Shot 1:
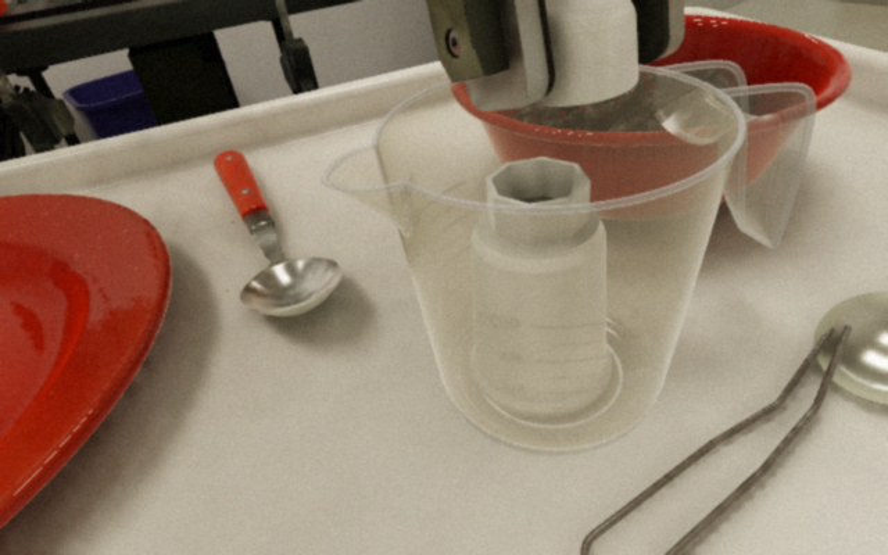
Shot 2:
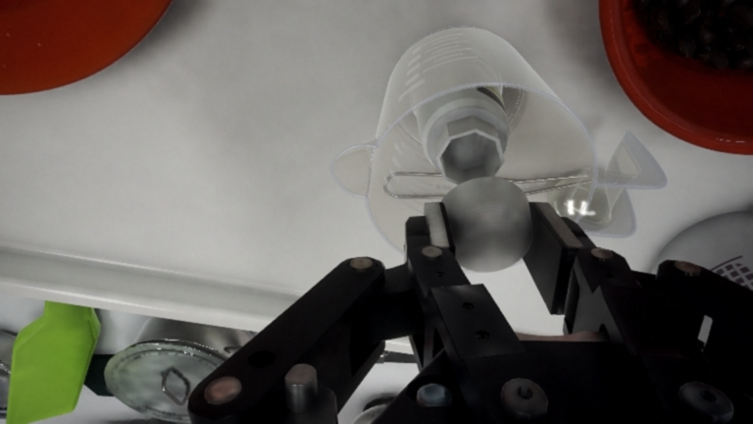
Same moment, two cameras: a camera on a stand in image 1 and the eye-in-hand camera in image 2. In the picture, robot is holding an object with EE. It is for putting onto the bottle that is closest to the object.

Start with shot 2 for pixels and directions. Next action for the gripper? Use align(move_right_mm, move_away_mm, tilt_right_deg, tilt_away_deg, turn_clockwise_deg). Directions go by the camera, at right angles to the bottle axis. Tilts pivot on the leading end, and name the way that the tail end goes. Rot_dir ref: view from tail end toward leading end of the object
align(0.1, -6.8, -1, 0, 0)
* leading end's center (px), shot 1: x=561, y=79
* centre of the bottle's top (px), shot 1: x=536, y=179
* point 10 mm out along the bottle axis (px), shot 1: x=536, y=143
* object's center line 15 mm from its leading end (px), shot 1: x=562, y=5
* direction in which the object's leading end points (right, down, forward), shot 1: [0.11, 0.80, 0.60]
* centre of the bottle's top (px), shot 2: x=470, y=159
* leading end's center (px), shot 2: x=482, y=215
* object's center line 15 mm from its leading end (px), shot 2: x=489, y=243
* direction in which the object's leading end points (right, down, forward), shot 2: [0.03, -0.61, 0.79]
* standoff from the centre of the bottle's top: 26 mm
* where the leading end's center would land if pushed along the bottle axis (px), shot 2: x=473, y=174
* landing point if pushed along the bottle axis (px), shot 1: x=559, y=186
